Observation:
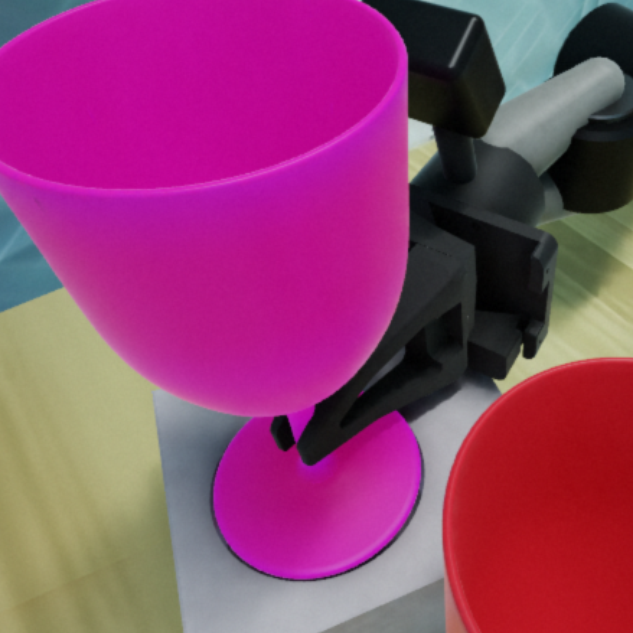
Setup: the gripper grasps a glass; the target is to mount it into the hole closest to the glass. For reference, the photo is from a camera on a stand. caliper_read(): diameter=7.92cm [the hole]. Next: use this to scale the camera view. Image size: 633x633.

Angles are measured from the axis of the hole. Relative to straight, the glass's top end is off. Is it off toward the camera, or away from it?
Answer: toward
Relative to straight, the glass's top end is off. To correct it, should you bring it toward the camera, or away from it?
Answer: away
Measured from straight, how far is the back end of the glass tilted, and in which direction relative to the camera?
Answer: 3.0°, toward the camera
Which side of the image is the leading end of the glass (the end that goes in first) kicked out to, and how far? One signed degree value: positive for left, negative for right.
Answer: -2.9°
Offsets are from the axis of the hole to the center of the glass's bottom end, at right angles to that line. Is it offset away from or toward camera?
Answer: Toward
